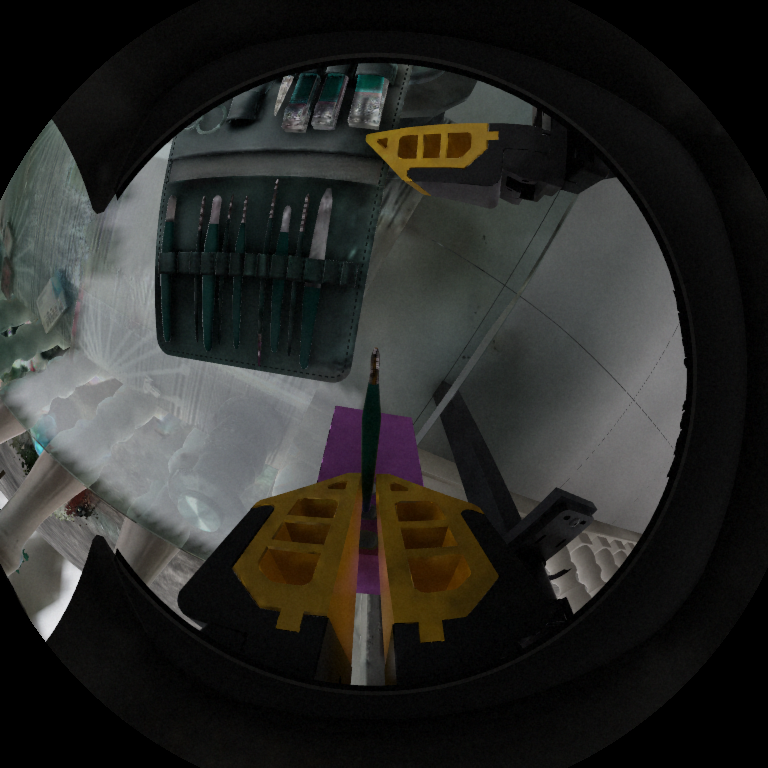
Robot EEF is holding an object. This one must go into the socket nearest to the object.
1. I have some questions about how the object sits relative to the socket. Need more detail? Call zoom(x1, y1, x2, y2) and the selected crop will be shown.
zoom(320, 440, 420, 540)
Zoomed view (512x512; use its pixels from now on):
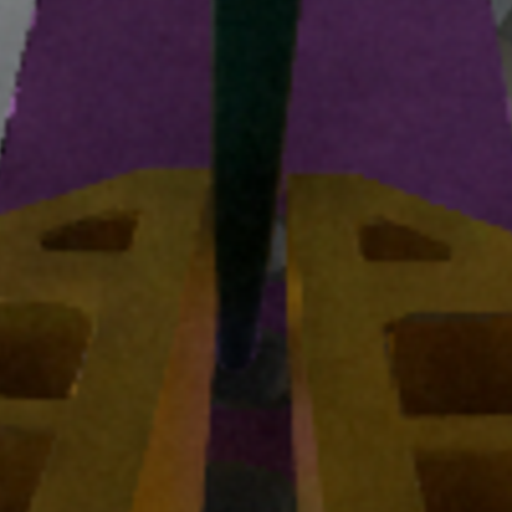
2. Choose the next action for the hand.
Tilt the object's rear end 4° right and 14° away from the camera, pivoting on its leading end. Move the object 1.9 mm away from the camera. Then slide it straight in.
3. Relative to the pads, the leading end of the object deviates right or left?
Left
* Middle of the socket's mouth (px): (234, 364)
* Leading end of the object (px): (235, 365)
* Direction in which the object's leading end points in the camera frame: [-0.08, 0.78, 0.63]
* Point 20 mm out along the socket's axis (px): (277, 189)
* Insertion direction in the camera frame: [-0.19, 0.89, 0.42]
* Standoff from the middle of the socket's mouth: 2.2 mm
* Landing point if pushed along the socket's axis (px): (230, 382)
